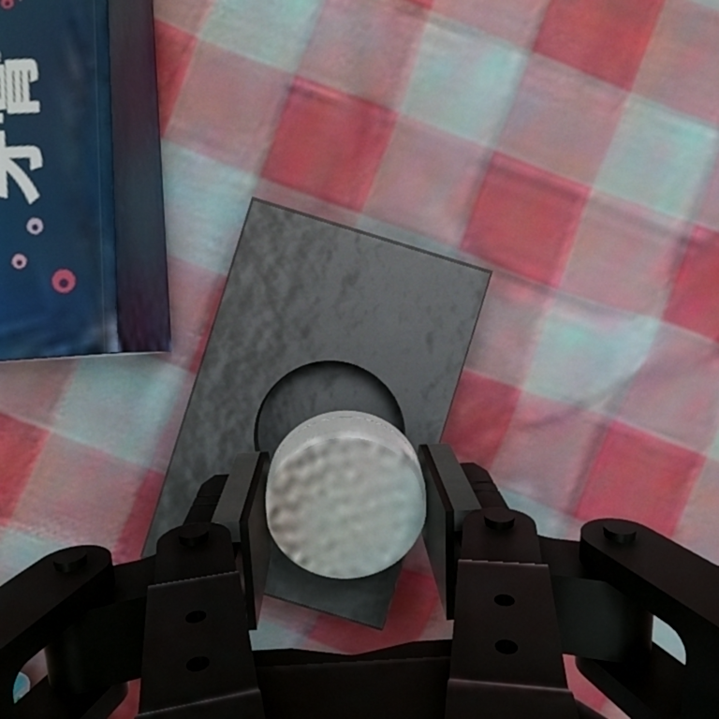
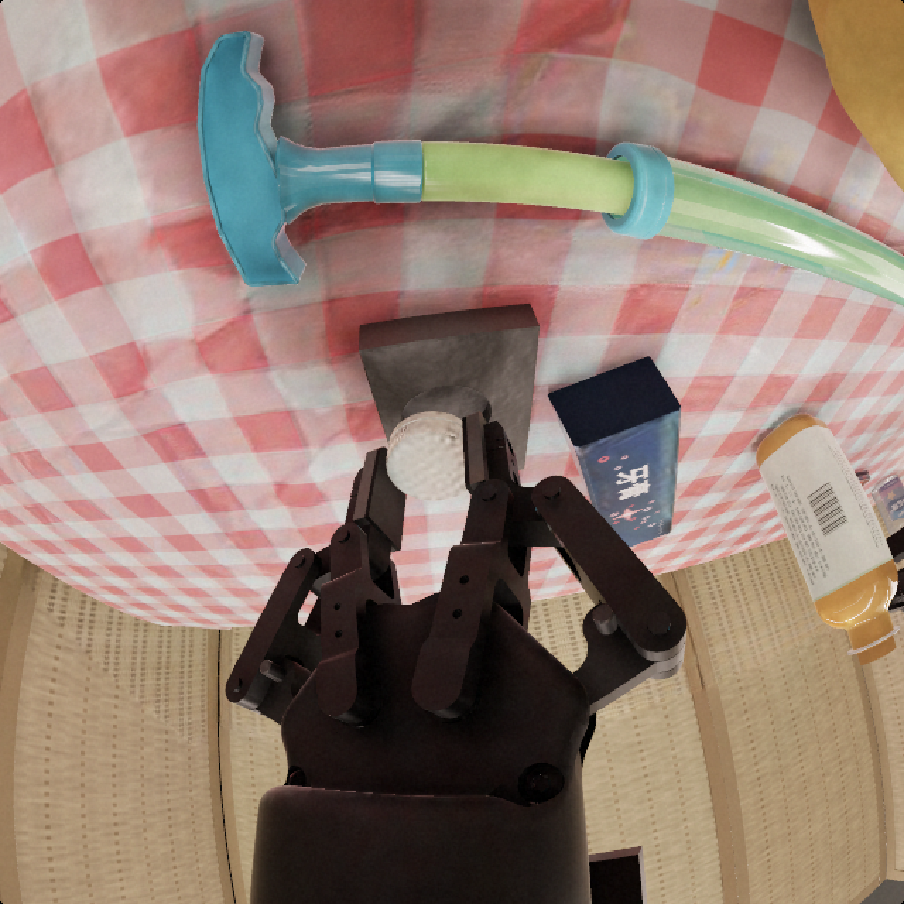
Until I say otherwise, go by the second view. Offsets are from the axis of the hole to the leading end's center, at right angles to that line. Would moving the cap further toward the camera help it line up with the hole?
No
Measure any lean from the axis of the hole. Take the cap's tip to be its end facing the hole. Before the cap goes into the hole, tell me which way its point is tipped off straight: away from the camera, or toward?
Away
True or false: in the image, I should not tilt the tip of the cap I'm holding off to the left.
False
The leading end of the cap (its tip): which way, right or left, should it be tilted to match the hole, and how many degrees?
Left, 6°
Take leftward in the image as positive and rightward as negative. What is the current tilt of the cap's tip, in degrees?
-6°
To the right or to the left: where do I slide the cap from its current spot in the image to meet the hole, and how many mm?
To the right, 6.7 mm
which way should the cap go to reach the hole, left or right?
right
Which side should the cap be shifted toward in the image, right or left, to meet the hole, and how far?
Right, 6.7 mm
